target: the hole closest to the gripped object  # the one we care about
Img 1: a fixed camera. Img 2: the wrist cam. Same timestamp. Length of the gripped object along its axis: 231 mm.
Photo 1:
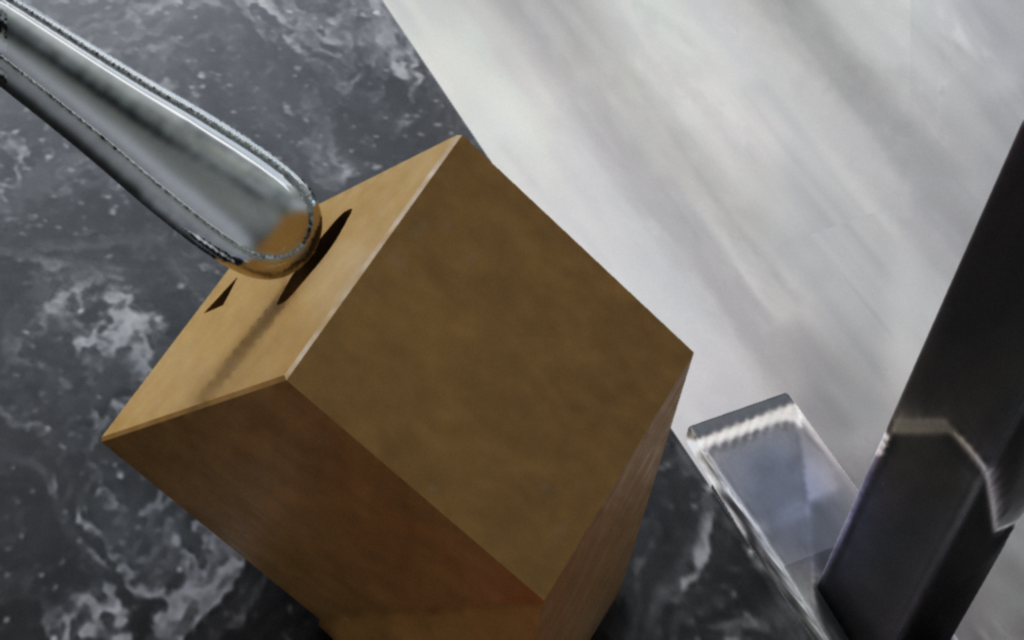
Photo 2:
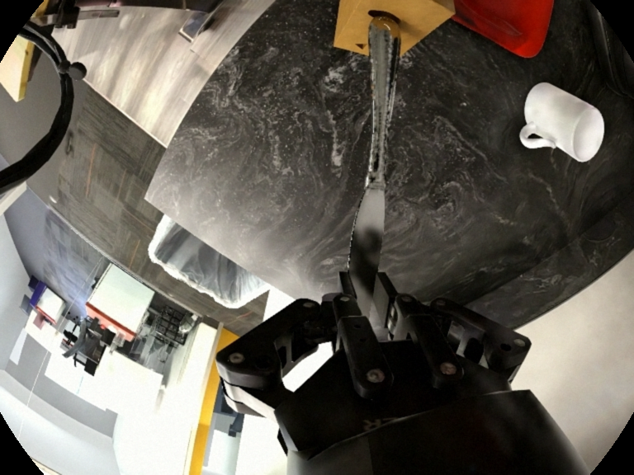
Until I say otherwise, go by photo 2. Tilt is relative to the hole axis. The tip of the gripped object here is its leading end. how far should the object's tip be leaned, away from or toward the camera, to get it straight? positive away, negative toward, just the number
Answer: +7°
